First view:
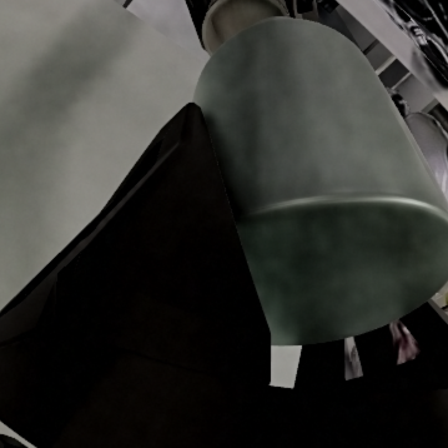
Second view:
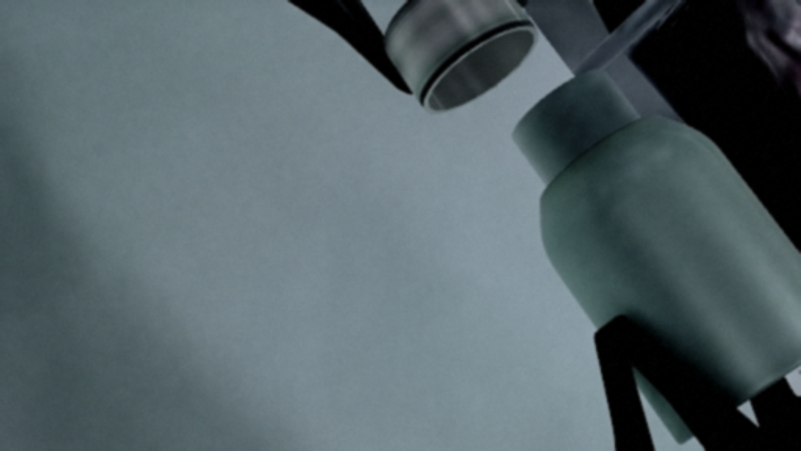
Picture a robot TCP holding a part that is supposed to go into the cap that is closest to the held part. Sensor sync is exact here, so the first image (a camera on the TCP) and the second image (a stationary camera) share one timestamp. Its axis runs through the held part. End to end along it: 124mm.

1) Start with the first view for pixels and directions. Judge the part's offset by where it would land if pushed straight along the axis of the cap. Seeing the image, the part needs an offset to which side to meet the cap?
The left
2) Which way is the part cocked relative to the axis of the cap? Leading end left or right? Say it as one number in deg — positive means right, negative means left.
-1
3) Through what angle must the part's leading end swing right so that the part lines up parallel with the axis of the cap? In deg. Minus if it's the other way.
1
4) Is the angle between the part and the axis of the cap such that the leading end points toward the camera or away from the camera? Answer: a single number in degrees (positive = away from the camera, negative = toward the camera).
0
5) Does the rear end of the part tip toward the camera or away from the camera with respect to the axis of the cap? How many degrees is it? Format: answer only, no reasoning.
0°
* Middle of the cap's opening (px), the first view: [247, 34]
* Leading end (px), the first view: [278, 56]
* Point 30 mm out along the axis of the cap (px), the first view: [245, 58]
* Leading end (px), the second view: [559, 105]
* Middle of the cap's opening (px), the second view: [481, 71]
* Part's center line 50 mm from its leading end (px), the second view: [639, 214]
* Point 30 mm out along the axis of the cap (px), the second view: [525, 134]
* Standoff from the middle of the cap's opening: 28 mm
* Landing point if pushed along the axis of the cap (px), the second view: [517, 47]
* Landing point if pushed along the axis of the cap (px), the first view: [276, 34]
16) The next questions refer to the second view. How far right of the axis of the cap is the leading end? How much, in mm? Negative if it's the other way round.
16
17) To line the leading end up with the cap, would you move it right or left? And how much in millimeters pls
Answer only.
Left, 16 mm
